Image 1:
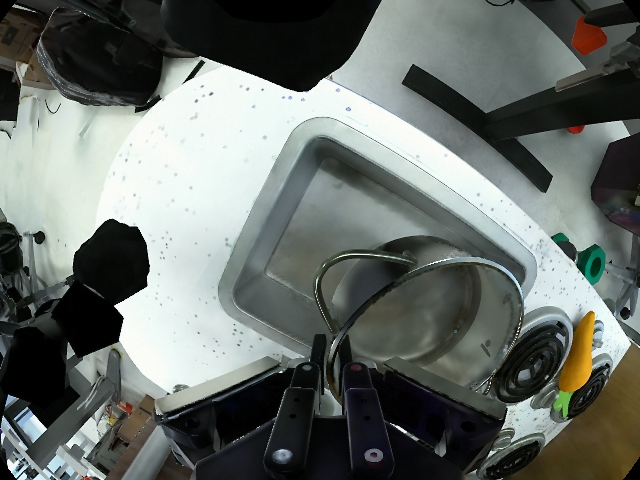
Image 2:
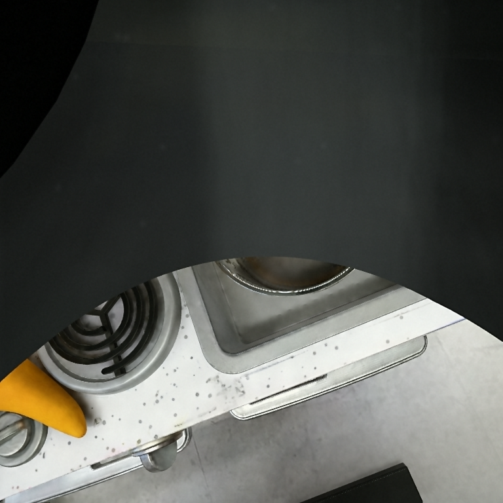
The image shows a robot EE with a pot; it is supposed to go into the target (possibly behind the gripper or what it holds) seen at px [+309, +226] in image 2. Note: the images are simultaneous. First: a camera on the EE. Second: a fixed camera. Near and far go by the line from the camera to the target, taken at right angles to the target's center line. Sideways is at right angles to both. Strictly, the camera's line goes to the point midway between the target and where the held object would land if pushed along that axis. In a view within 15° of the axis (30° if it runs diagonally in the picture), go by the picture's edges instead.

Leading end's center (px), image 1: (405, 305)
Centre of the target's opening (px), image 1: (389, 292)
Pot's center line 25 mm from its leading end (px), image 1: (417, 324)
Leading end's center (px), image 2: (298, 227)
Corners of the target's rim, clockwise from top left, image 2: (167, 199), (386, 109), (475, 258), (222, 360)
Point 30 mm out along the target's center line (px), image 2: (311, 214)
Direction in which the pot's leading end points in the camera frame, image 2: [0.27, 0.21, 0.94]
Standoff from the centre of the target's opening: 13.7 mm
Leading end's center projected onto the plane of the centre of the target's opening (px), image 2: (298, 232)
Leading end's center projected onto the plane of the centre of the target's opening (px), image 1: (402, 297)

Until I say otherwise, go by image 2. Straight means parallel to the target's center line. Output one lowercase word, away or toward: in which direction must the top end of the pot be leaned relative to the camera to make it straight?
away

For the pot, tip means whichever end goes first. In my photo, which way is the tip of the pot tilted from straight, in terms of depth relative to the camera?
Away from the camera

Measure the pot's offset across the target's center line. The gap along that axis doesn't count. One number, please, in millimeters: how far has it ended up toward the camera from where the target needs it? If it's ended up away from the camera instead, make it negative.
+6.5 mm

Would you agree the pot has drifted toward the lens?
Yes

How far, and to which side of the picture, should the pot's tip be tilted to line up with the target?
9° to the left
